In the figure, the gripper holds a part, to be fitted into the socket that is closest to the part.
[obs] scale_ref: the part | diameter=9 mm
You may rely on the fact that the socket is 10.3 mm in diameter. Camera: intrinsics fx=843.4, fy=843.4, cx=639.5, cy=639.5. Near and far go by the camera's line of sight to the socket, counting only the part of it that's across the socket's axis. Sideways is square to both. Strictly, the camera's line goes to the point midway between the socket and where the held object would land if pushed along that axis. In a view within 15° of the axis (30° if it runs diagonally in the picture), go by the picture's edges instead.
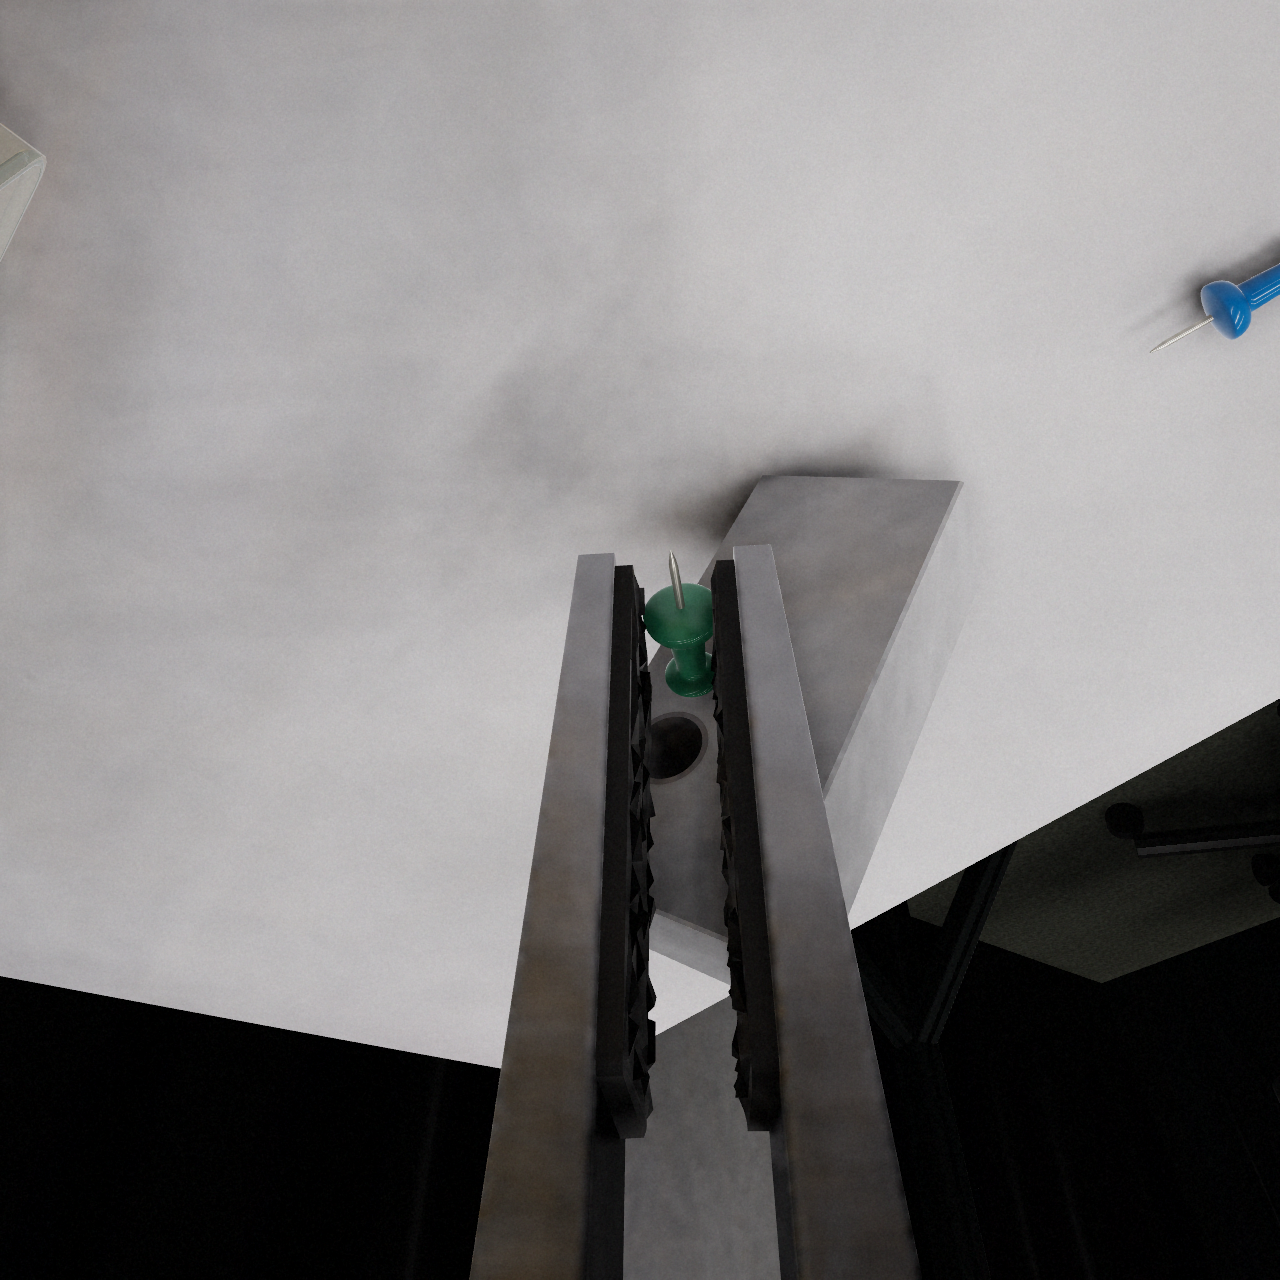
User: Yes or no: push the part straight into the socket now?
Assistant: No. Swing the part's rear end 11 deg left and 9 deg farther from the camera, pivoting on its leading end. Move the part 7.9 mm left and 5.0 mm farther from the camera. Then guide it straight in.
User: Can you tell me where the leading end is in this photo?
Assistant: (693,675)
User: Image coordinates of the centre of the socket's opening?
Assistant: (667,747)
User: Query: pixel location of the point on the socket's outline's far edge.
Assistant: (654,723)
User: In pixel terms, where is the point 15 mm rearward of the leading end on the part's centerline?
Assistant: (678,594)
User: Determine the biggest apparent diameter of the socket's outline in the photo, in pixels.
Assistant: 73
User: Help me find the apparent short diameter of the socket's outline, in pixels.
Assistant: 56
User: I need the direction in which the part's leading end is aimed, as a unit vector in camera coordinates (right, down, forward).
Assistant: [0.16, 0.63, 0.76]
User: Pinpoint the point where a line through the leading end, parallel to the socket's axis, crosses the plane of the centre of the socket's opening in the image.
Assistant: (730,740)
